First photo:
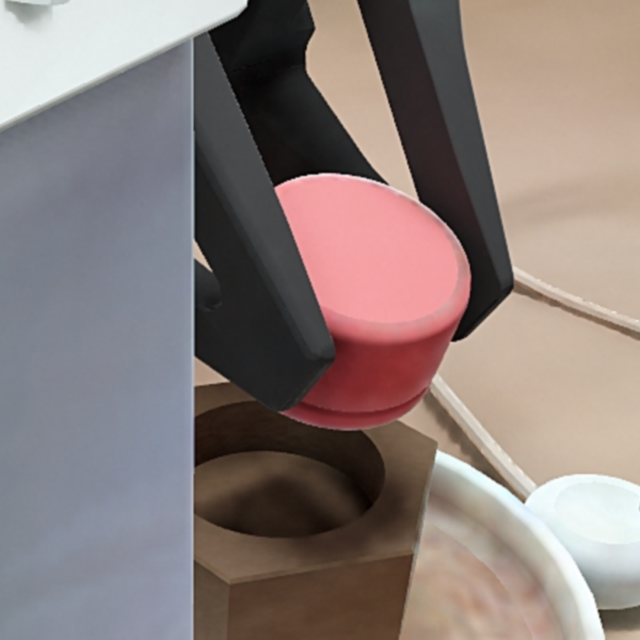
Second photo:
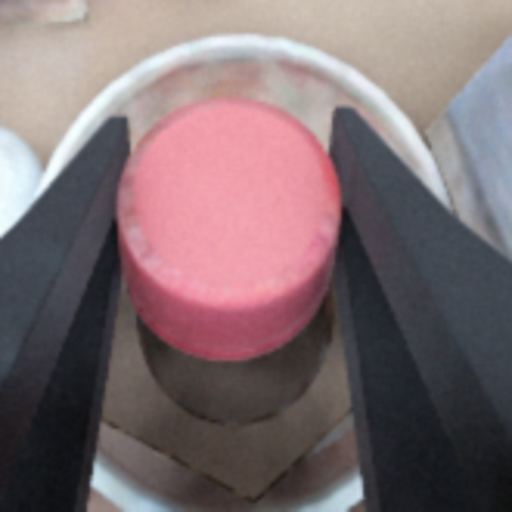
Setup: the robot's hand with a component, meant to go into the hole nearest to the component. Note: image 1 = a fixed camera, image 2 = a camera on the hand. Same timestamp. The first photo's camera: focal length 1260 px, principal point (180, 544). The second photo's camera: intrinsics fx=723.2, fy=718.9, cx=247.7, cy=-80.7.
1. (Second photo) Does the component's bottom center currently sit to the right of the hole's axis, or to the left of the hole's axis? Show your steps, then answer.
Bottom at (227, 246), hole at (235, 306)
Gap along the axis ≈ 25.2 mm
Pushed straight in, it lands at (226, 266)
Its miss has a component of 9.8 px to the left
Scale that way ≈ 5.53 px/mm
Offset = 9.8 / 5.53 = 1.8 mm
So: Left
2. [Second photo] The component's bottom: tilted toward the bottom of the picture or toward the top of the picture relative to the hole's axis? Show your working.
Bottom at (227, 246)
10 mm back along its center line: (228, 214)
If it were straight, that would be at (228, 235)
The difference has a component of 22.0 px toward the top of the picture
At about 7.43 px/mm, that's 22.0 / 7.43 = 3.0 mm
Its upper end leans asin(3.0 / 10) = 17° that way, so its bottom points toward the bottom of the picture
So: Down
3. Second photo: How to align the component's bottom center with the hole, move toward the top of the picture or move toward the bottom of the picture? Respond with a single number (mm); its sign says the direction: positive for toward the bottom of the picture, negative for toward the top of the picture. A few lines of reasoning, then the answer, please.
Bottom at (227, 246), hole at (235, 306)
Gap along the axis ≈ 25.2 mm
Pushed straight in, it lands at (226, 266)
Its miss has a component of 40.0 px toward the top of the picture
Scale that way ≈ 6.14 px/mm
Offset = 40.0 / 6.14 = 6.5 mm
So: 6.5
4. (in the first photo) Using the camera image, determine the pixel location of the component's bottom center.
(323, 342)
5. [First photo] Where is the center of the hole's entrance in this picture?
(273, 464)
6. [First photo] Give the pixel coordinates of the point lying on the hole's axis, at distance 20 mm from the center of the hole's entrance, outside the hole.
(281, 357)
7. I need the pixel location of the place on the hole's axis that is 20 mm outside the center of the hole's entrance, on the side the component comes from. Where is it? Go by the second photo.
(238, 296)
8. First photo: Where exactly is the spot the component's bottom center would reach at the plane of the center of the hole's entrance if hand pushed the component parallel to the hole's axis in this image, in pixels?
(309, 481)
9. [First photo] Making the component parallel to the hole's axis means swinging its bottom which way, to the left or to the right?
Right
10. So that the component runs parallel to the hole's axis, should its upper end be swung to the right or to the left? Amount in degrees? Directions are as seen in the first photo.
Left, 12°
